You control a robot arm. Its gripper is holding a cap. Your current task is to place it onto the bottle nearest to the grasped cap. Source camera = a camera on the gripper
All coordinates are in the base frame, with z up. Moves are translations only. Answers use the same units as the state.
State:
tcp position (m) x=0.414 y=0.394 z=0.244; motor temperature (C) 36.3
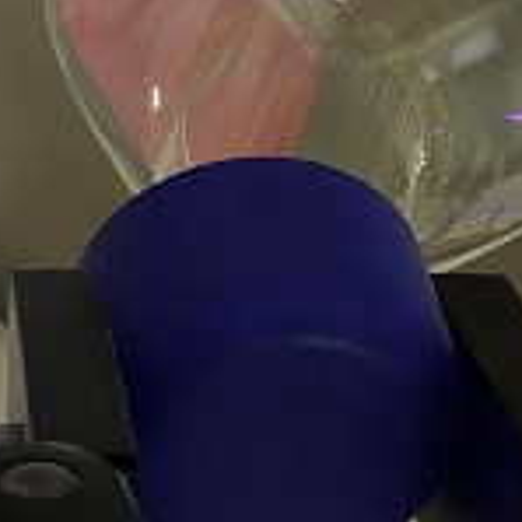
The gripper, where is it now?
x=0.414 y=0.394 z=0.244
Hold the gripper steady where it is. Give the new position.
x=0.414 y=0.394 z=0.244
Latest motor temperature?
36.3 C
